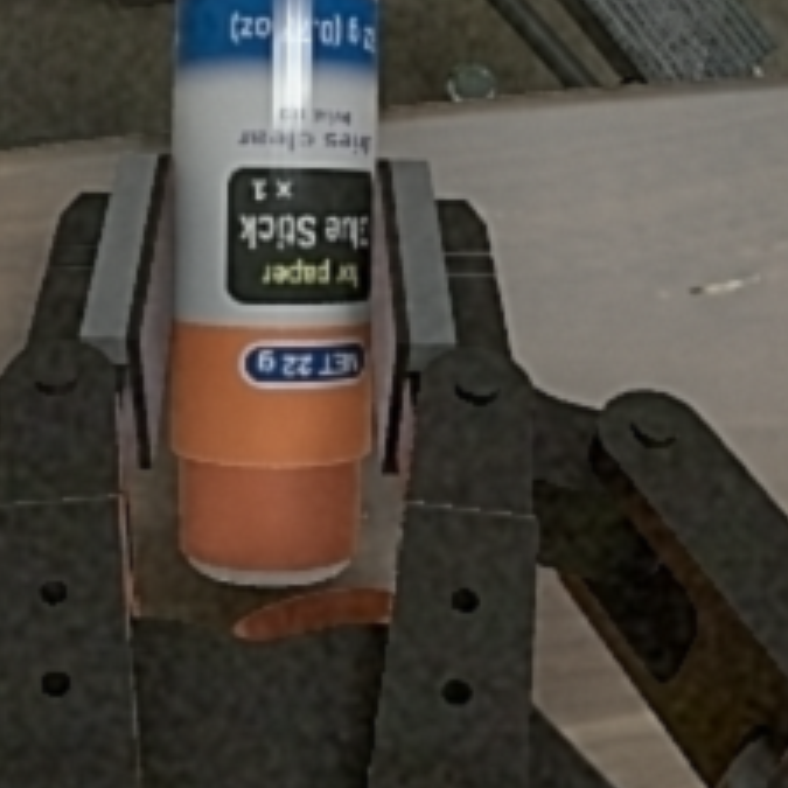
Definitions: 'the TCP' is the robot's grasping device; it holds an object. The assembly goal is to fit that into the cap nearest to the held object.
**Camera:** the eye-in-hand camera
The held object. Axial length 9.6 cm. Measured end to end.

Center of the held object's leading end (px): [269, 563]
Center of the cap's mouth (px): [319, 614]
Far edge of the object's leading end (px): [267, 541]
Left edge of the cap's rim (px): [239, 629]
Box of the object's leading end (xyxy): [188, 542, 350, 587]
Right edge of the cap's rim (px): [398, 598]
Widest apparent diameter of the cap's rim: 161 px
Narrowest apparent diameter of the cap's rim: 44 px
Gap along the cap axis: 13 mm
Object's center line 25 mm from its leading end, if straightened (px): [234, 389]
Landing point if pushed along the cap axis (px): [287, 653]
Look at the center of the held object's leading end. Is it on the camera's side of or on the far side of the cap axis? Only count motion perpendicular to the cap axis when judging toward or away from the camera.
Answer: Camera's side
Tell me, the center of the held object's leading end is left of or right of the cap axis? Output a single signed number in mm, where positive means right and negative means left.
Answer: -6
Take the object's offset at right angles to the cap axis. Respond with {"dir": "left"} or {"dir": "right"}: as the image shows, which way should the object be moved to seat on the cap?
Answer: {"dir": "right"}
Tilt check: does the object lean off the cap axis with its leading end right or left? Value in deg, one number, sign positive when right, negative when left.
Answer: -11.4
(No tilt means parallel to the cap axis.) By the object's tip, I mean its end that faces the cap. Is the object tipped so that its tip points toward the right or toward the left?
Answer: Its tip points toward the left.
